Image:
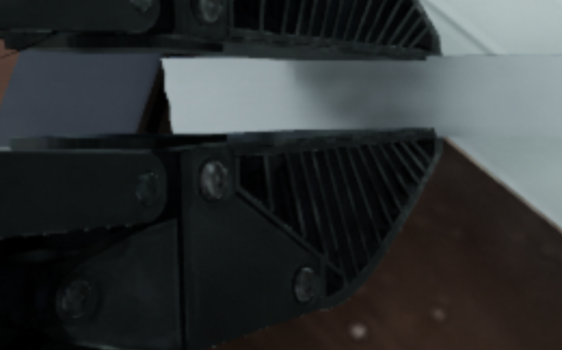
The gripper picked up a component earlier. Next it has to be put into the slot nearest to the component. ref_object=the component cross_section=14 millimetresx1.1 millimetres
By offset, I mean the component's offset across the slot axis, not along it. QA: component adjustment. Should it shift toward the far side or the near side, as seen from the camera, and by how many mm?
Far side, 9.1 mm
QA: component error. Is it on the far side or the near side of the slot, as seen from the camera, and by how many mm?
Near side, 9.1 mm
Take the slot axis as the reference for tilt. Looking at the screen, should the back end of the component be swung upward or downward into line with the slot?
downward
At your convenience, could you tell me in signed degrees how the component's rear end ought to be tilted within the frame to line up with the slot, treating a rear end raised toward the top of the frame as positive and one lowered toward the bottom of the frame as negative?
-12°
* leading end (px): (168, 97)
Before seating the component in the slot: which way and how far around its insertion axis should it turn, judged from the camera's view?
clockwise 25°
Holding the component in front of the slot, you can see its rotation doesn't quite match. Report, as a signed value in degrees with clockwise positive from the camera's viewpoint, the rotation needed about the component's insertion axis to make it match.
+25 degrees
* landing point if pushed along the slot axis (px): (138, 90)
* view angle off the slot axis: 64°
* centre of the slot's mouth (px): (165, 88)
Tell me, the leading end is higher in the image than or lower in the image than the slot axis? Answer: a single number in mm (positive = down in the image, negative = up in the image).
1.3
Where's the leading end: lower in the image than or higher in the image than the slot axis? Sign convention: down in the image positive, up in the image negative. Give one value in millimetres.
1.3
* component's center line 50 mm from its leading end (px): (440, 96)
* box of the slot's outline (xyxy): [144, 41, 185, 135]
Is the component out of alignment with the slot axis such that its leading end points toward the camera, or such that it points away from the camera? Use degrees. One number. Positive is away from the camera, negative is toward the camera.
10
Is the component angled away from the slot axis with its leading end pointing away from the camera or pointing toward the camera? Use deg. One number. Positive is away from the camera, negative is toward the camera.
10
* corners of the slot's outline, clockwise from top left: (174, 41), (185, 48), (156, 135), (144, 131)
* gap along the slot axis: 5.2 mm
